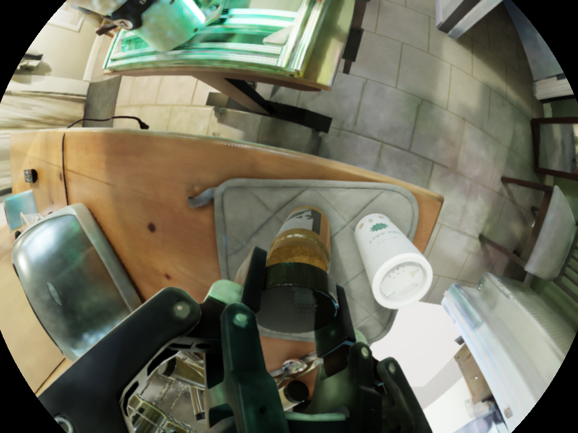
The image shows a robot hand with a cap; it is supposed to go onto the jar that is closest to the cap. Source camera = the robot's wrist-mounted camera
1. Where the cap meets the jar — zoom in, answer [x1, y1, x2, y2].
[240, 190, 410, 360]
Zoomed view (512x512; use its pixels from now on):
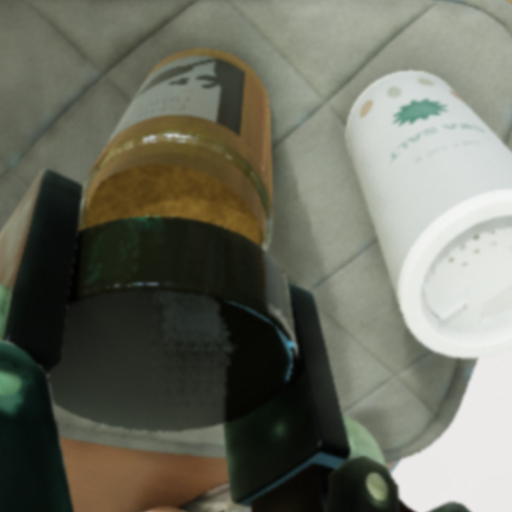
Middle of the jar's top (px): (171, 232)
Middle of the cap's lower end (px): (158, 306)
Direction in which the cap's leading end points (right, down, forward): [0.04, -0.53, 0.85]
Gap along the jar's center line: 30.0 mm
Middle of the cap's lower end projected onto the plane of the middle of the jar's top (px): (180, 222)

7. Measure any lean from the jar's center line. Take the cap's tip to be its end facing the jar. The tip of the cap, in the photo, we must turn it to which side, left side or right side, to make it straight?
right

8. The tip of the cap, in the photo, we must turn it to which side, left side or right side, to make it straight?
right

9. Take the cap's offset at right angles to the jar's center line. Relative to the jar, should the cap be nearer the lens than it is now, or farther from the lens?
Farther

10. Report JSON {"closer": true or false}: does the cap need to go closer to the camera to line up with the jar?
{"closer": false}

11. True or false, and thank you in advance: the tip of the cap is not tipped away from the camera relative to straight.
True

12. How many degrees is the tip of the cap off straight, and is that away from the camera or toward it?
14°, toward the camera
